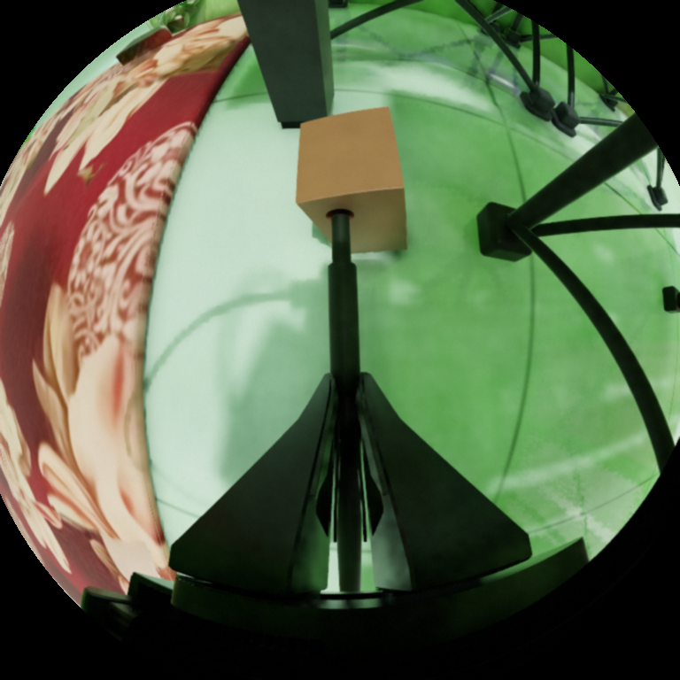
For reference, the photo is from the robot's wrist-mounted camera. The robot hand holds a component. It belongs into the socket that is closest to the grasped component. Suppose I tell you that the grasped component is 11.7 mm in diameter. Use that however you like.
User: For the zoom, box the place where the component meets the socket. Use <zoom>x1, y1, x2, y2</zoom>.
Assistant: <zoom>280, 180, 430, 330</zoom>
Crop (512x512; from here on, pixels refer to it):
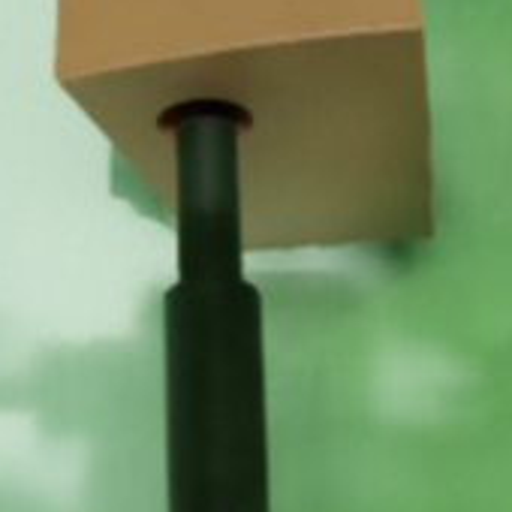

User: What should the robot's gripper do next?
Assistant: Shift the component 5 mm to the far side. Then slide it straight in.
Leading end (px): (205,127)
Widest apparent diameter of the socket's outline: 97 px
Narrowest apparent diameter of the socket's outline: 44 px
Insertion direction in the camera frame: [-0.02, -1.00, 0.01]
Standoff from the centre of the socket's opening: 4 mm
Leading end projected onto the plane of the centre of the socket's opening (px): (204,102)
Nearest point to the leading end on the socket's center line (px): (205,146)
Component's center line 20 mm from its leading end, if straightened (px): (209,273)
